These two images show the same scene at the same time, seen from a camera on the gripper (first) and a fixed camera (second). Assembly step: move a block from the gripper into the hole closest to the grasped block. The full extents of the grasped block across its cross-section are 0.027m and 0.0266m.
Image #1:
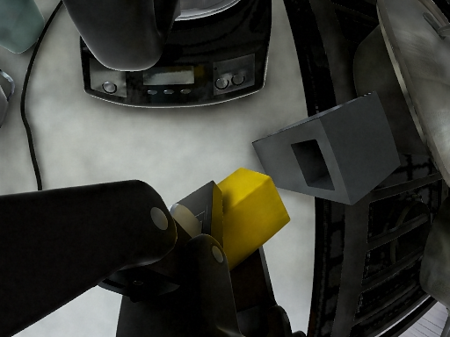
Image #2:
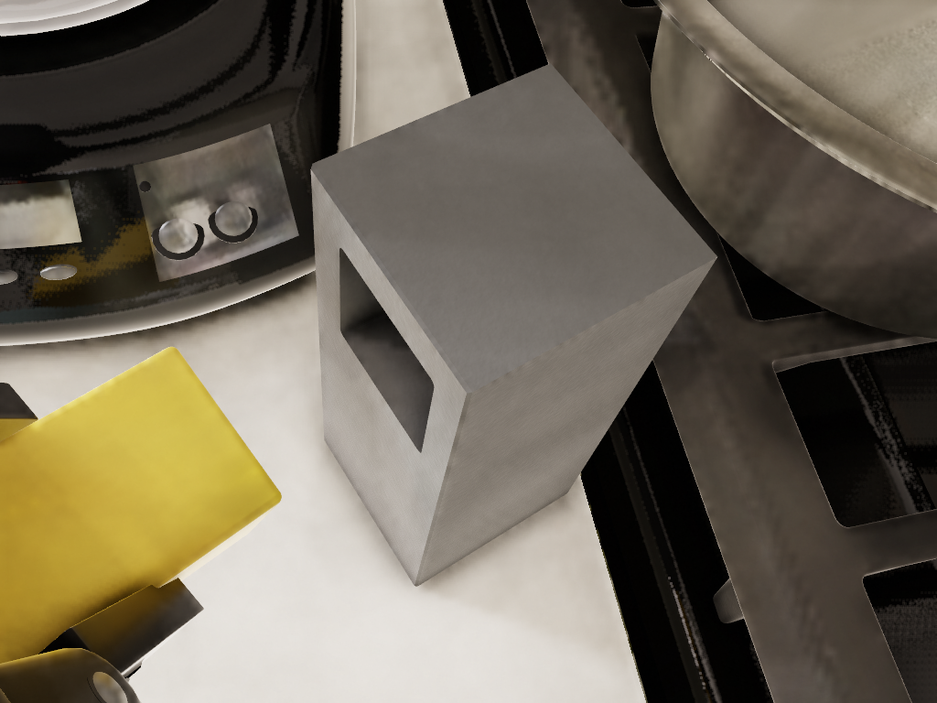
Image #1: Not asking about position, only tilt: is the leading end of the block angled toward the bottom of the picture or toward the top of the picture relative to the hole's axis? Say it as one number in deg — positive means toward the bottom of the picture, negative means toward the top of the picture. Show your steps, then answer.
Leading end at [265, 192]
20 mm back along its center line: [233, 217]
If it were straight, that would be at [229, 211]
The difference has a component of 7.7 px toward the bottom of the picture
At about 2.12 px/mm, that's 7.7 / 2.12 = 3.6 mm
Its rear end leans asin(3.6 / 20) = 10° that way, so its leading end points toward the top of the picture
=> -10
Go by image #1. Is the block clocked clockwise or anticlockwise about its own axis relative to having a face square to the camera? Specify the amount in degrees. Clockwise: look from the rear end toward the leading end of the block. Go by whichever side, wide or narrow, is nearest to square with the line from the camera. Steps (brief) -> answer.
Across its leading end, its midline runs from [254, 170] to [275, 211]
Square to the camera, that would run from [248, 171] to [282, 213]
So it's rolled about 32° clockwise
=> clockwise, 32°
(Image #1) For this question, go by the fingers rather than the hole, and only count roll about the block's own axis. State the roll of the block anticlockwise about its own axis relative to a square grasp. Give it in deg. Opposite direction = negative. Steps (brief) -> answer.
Across its leading end, its midline runs from [254, 170] to [275, 211]
Square in the fingers, that would run from [253, 170] to [275, 211]
So it's rolled about 1° clockwise
=> -1
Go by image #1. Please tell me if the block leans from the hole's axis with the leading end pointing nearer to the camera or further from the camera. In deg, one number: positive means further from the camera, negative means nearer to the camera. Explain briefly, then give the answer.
If it were straight, the block would be seen about 76° from end-on
It's seen about 71° from end-on
Its rear end leans 76 - 71 = 5° nearer to the camera, so its leading end points further from the camera
=> 5
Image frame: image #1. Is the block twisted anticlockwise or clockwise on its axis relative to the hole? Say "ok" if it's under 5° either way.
clockwise
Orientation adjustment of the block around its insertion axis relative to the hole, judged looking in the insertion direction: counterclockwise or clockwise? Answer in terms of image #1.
counterclockwise
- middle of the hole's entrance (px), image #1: [311, 165]
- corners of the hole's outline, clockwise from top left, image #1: [290, 144], [315, 138], [335, 190], [307, 186]
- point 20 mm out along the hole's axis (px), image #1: [280, 182]
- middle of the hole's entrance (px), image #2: [382, 355]
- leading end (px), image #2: [216, 443]
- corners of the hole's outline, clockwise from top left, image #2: [339, 244], [434, 384], [420, 455], [340, 332]
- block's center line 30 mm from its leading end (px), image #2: [26, 564]
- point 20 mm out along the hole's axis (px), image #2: [270, 413]
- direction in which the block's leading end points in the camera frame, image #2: [0.71, -0.49, 0.50]
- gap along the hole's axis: 29.1 mm
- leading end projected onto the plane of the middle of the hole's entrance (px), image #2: [383, 357]
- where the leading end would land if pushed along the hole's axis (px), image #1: [311, 166]
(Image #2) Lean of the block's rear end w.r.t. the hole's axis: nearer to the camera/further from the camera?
nearer
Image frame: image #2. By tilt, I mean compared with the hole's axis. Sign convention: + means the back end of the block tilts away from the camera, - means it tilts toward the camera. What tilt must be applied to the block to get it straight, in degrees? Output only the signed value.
+10
